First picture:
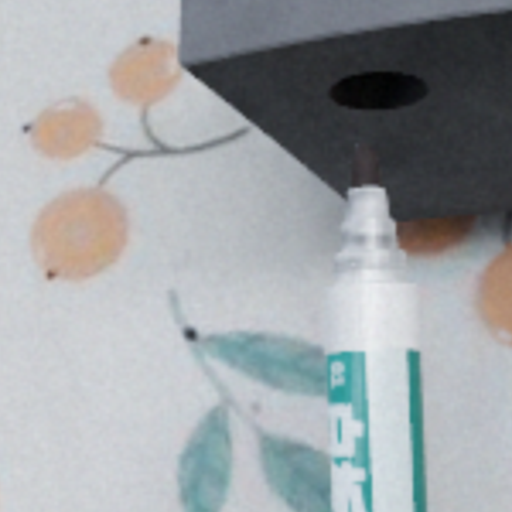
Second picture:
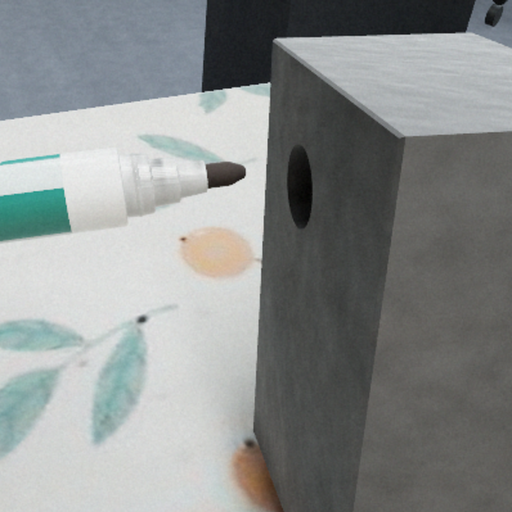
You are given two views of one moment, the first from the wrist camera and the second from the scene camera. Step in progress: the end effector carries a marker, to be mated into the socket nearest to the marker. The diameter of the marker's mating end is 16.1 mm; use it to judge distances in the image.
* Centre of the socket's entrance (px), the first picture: [378, 91]
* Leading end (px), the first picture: [364, 144]
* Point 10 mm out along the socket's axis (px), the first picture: [381, 142]
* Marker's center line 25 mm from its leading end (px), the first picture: [370, 283]
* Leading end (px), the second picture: [245, 171]
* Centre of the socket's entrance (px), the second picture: [299, 187]
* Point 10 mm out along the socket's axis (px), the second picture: [252, 189]
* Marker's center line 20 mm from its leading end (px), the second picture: [150, 183]
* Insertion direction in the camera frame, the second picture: [0.98, -0.08, 0.16]
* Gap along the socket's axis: 11.2 mm
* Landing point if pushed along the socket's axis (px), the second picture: [297, 168]
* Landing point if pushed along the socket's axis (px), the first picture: [362, 86]
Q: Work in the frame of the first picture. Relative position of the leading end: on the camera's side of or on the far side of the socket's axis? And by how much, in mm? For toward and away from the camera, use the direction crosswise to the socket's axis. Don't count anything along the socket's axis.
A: 2.8 mm to the camera's side
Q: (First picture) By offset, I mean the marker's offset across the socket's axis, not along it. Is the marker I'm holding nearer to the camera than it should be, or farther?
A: It's nearer than it should be.
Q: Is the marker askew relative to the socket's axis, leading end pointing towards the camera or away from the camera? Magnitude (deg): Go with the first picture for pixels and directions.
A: 5° towards
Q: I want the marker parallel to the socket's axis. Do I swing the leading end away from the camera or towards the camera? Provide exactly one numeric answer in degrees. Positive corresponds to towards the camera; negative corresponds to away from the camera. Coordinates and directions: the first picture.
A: -5
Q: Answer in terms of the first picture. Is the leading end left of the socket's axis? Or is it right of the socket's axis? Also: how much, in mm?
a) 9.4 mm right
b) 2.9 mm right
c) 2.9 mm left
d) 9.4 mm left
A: c
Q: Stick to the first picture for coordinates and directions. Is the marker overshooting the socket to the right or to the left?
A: left
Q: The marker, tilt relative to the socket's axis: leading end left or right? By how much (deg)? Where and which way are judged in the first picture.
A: 0°
